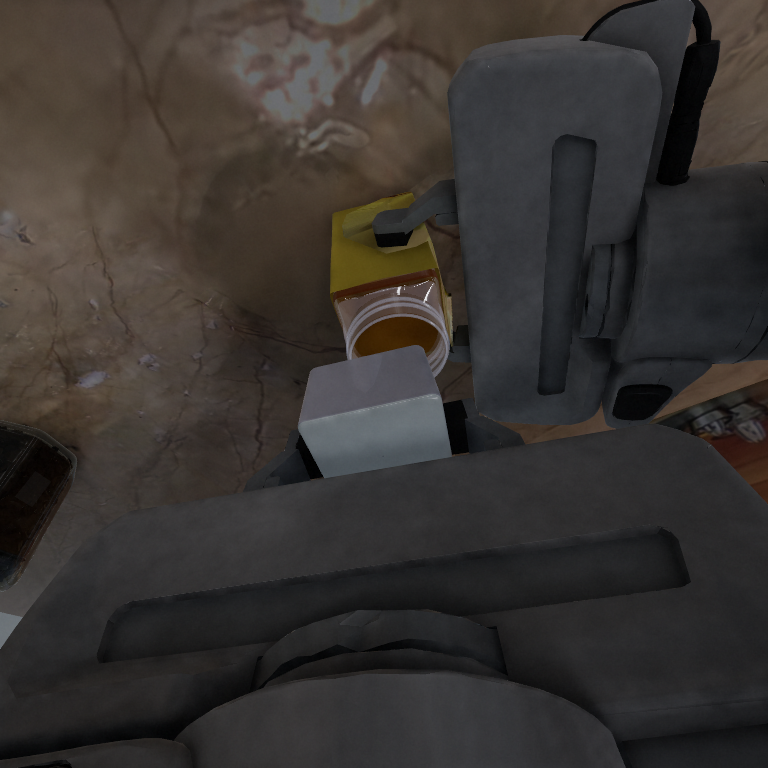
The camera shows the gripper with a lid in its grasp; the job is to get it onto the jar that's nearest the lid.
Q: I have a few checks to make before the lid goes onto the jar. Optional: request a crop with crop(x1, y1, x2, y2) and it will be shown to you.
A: crop(260, 250, 540, 530)
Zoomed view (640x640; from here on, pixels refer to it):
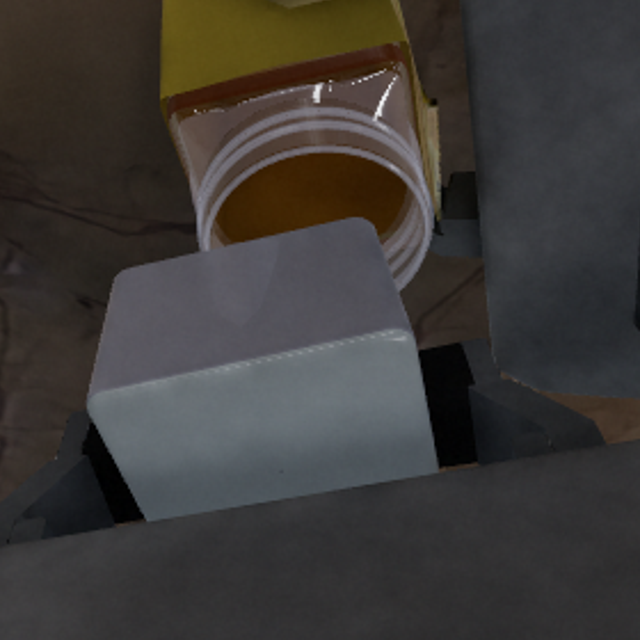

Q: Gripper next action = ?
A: Swing the lid's back end 3 degrees farther from the camera, pivoting on its leading end. Move the lid 12.5 mm right and 10.7 mm closer to the camera. Then push it straight on.

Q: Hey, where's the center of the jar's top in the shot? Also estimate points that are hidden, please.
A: [317, 244]

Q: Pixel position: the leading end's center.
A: [269, 339]

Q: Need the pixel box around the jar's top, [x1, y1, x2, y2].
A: [203, 147, 431, 326]

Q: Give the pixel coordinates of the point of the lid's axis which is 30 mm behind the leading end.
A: [279, 450]

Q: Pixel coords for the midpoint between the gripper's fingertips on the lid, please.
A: [282, 398]

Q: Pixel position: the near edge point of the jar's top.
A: [307, 147]

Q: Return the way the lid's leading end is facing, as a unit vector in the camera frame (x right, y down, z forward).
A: [-0.07, -0.64, 0.76]

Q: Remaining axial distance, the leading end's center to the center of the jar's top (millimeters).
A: 15.2 mm

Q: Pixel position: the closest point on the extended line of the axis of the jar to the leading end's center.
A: [325, 293]

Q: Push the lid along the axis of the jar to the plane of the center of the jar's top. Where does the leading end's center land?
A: [264, 289]
